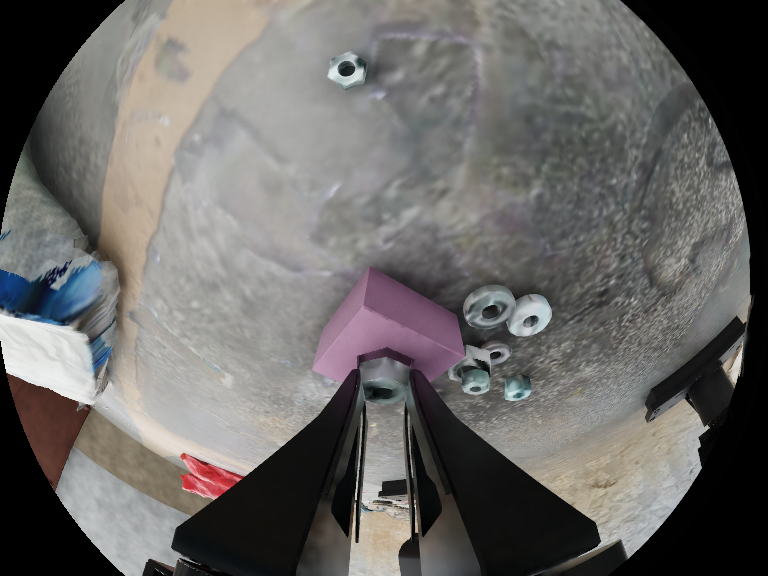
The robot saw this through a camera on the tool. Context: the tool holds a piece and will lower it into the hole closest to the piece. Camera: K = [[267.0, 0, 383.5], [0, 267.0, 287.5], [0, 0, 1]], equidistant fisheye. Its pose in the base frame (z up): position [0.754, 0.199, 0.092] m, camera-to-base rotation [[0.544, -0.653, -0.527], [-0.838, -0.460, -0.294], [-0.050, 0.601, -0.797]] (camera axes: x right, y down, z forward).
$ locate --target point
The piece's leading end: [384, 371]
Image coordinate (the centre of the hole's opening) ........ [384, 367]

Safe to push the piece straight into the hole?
Yes. It's lined up and straight, so slide it straight in.
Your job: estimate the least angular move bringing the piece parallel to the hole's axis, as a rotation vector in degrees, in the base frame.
[0, 2, 0]
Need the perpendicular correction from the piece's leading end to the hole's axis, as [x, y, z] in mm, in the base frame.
[0.2, 0.2, 0.0]
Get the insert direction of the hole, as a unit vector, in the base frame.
[0.00, 0.00, -1.00]
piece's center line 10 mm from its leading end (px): [383, 393]
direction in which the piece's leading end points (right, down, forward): [0.06, -0.62, 0.78]
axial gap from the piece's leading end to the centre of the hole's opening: 1.6 mm
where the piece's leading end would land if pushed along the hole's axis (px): [384, 368]
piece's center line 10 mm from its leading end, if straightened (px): [383, 393]
